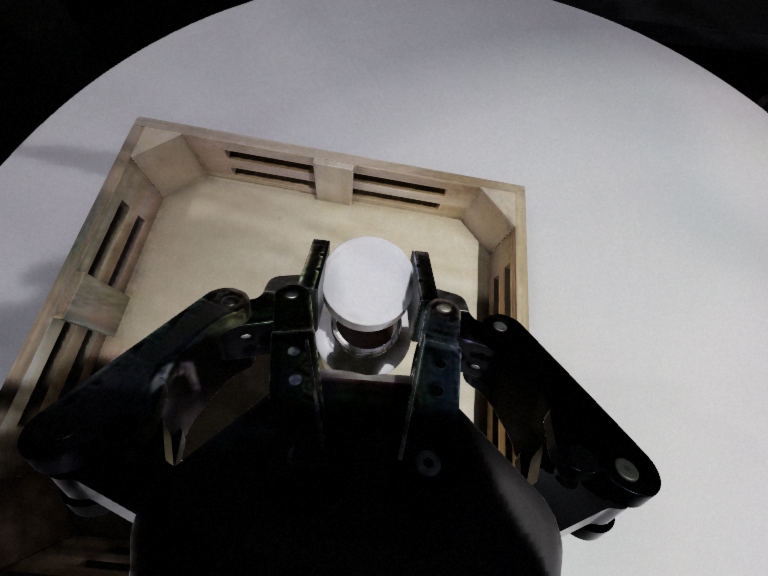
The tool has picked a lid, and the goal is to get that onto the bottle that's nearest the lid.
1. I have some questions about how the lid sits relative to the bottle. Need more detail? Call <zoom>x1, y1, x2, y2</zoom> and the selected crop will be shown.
<zoom>260, 210, 430, 380</zoom>
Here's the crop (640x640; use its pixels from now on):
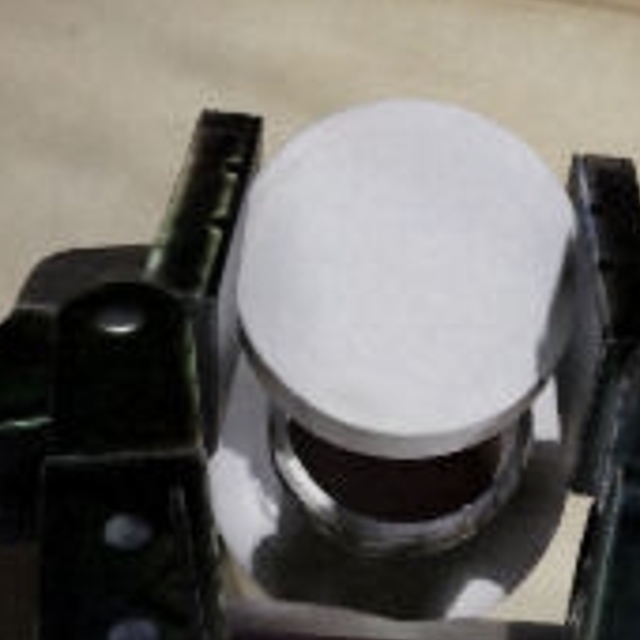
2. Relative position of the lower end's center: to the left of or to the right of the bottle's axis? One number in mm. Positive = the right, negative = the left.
-3.2
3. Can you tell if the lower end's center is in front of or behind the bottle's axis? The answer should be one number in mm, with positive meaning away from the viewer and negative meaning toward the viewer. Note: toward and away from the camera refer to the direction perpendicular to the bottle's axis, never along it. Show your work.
Lower end at (404, 290), bottle at (404, 405)
Gap along the axis ≈ 23.1 mm
Pushed straight on, it lands at (393, 349)
Its miss has a component of 52.3 px away from the viewer
Scale that way ≈ 7.17 px/mm
Offset = 52.3 / 7.17 = 7.3 mm
Answer: 7.3
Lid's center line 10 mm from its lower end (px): (410, 262)
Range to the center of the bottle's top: 17.2 cm
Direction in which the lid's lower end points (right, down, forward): [-0.11, 0.31, 0.94]
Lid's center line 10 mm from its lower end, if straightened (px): (411, 260)
